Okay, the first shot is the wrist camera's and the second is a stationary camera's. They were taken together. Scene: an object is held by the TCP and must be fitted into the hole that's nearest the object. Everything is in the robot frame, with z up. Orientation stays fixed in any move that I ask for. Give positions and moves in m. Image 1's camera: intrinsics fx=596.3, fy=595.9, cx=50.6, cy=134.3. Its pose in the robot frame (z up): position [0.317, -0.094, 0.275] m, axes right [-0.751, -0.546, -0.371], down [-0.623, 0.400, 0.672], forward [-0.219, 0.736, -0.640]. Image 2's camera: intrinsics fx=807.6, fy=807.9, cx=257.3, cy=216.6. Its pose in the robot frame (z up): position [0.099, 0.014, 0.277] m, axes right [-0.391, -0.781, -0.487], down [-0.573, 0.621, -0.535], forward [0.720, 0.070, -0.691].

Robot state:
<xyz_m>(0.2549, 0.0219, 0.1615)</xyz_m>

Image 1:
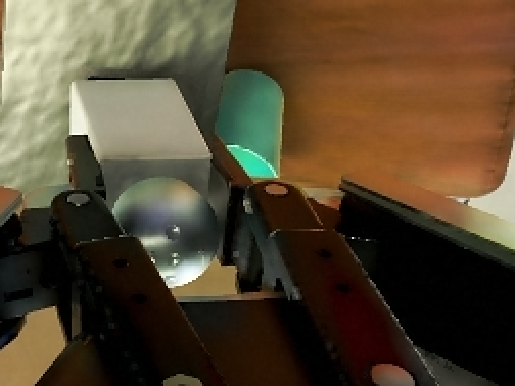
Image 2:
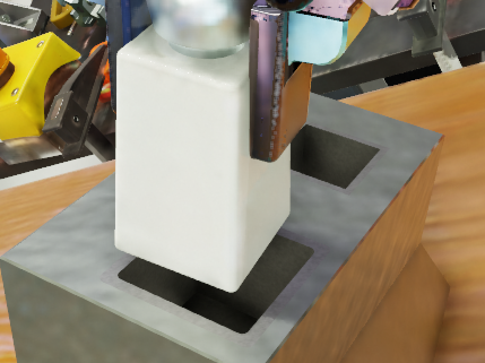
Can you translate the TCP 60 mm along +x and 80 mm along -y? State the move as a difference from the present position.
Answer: (0.0600, -0.0800, 0.0000)
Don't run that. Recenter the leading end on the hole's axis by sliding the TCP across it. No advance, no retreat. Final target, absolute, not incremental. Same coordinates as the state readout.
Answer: (0.2476, 0.0209, 0.1608)
